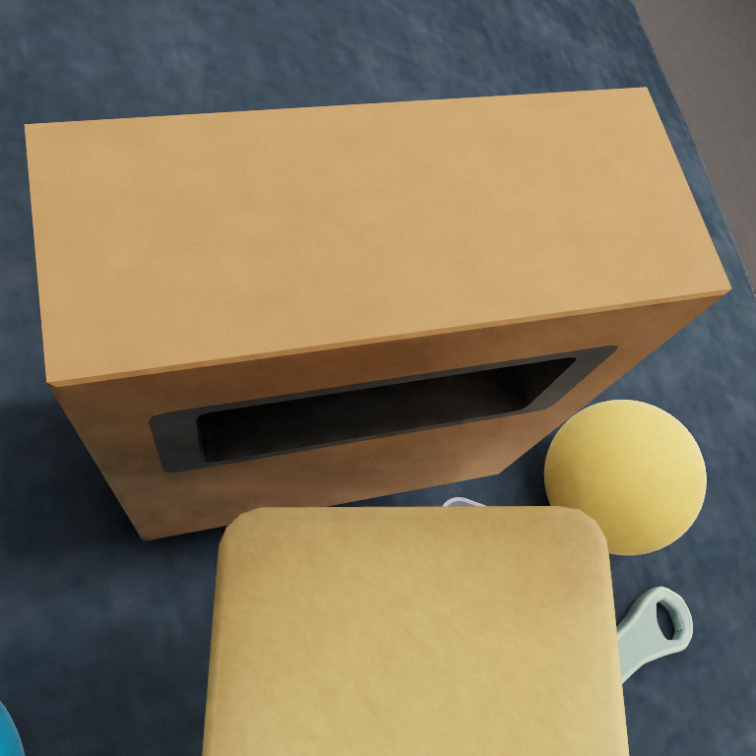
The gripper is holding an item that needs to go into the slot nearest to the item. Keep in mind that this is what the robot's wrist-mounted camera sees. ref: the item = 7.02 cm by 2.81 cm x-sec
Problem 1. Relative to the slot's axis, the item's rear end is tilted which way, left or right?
Left

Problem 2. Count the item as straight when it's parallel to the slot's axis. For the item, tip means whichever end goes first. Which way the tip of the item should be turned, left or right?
It should be turned to the left.

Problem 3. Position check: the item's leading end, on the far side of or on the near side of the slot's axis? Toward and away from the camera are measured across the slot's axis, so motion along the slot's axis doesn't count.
Far side

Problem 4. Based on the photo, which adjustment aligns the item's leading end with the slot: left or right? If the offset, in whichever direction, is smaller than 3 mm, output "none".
none

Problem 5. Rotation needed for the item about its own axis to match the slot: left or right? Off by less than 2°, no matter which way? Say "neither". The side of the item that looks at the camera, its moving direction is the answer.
Right

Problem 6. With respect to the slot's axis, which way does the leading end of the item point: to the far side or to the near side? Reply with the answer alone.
Far side

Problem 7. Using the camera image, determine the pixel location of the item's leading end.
[410, 518]

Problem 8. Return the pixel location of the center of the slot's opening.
[384, 411]

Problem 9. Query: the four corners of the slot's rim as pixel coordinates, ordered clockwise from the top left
[195, 414], [581, 355], [523, 409], [201, 464]

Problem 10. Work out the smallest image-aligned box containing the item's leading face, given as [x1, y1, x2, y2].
[236, 503, 587, 530]

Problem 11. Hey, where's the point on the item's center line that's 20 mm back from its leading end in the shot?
[411, 624]

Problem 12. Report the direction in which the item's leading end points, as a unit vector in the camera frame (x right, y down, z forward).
[0.01, -0.93, 0.36]

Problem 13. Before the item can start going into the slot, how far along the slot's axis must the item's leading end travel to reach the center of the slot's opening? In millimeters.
21.7 mm

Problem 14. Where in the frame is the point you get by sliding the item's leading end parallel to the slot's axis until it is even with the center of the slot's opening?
[386, 415]
